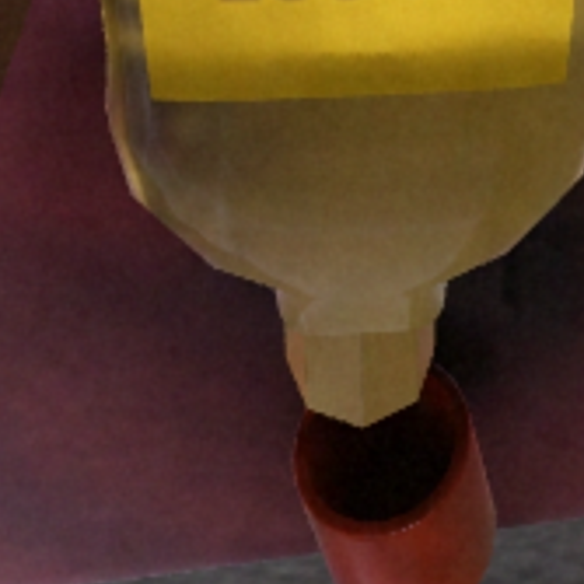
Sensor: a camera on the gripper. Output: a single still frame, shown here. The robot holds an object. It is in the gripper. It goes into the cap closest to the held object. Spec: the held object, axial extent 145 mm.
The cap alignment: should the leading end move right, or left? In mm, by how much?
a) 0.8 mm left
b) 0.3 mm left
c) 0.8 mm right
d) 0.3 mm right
a
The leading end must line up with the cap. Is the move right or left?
Left
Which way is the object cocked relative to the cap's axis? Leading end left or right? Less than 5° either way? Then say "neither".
Left
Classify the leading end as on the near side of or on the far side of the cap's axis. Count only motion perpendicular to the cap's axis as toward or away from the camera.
Far side
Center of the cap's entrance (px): x=379, y=436
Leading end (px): x=360, y=352
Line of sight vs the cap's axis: 33.3°
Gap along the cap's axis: 12.1 mm
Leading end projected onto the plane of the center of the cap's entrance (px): x=382, y=421
